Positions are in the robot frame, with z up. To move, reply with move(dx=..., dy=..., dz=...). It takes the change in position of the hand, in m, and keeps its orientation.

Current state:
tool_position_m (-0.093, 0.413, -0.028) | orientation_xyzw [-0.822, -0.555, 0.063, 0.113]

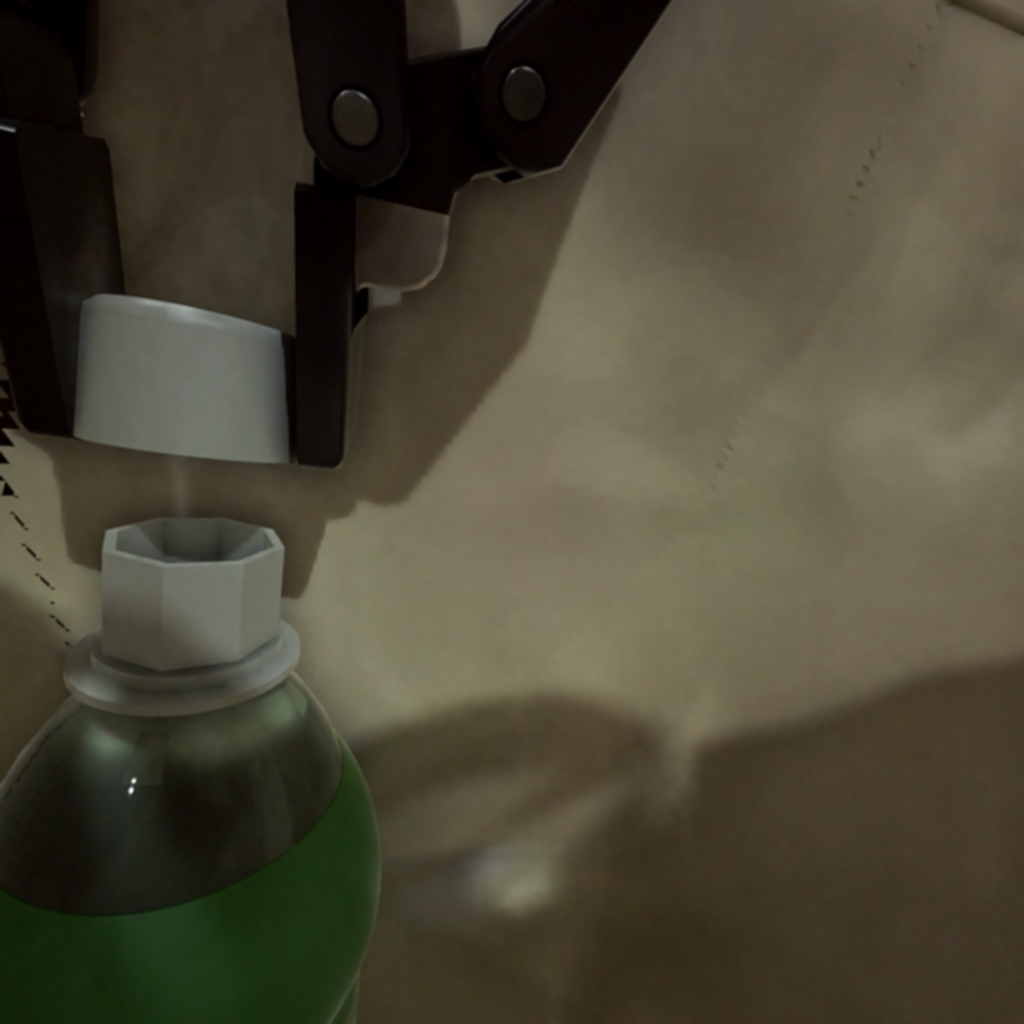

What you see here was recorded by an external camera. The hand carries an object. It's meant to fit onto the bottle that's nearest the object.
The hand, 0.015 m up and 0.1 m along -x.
move(dx=-0.100, dy=0.000, dz=0.015)
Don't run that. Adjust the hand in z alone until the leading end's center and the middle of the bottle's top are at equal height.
move(dx=0.000, dy=0.000, dz=-0.013)
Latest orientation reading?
[-0.822, -0.555, 0.063, 0.113]
